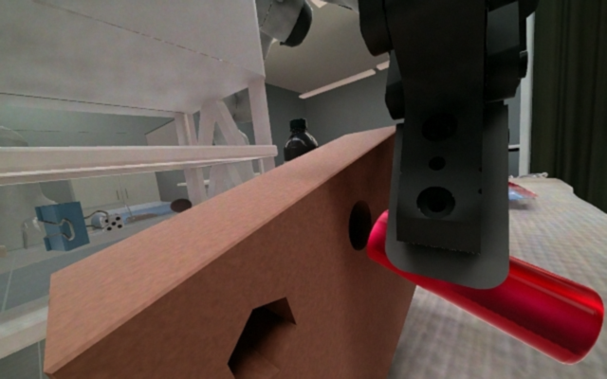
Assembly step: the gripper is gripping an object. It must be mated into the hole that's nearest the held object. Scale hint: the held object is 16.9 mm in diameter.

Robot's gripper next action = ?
Swing the object's tail end 18 deg up in the image, pivoting on its leading end. Shift the object 2.0 mm up in the image and 3.2 mm farther from the camera. Then push it straight in.

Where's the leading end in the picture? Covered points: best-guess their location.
(381, 233)

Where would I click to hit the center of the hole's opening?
(361, 225)

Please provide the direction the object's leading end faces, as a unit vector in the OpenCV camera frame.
[-0.69, -0.30, 0.66]

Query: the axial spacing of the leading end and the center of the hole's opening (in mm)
8.6

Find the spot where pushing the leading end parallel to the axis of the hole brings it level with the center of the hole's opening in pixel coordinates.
(356, 230)

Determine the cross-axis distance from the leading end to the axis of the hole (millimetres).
3.8
